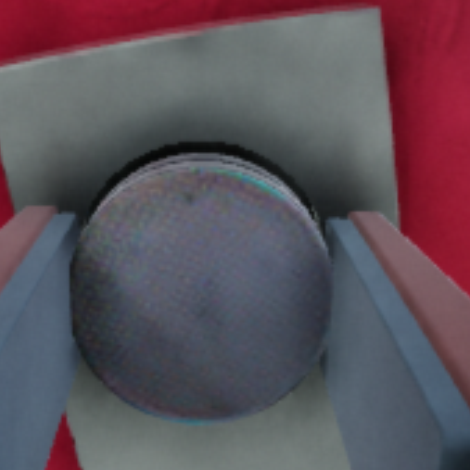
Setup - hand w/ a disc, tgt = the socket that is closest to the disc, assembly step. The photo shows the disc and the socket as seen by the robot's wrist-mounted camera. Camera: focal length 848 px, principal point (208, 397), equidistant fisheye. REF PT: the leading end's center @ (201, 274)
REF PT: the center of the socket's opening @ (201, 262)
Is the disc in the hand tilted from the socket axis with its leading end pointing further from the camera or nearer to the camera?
further

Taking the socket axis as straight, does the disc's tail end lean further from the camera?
no

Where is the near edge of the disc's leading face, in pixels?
(198, 152)

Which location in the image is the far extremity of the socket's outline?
(203, 372)

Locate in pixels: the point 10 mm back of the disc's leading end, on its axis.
(201, 295)

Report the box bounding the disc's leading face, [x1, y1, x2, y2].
[79, 153, 322, 386]

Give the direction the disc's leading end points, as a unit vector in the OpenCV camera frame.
[-0.01, -0.40, 0.91]

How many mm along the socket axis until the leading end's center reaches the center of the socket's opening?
2.9 mm

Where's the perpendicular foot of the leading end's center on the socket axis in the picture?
(201, 269)

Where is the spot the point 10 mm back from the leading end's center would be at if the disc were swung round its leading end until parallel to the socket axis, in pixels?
(202, 303)

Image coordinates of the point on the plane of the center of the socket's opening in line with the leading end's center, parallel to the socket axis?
(201, 266)
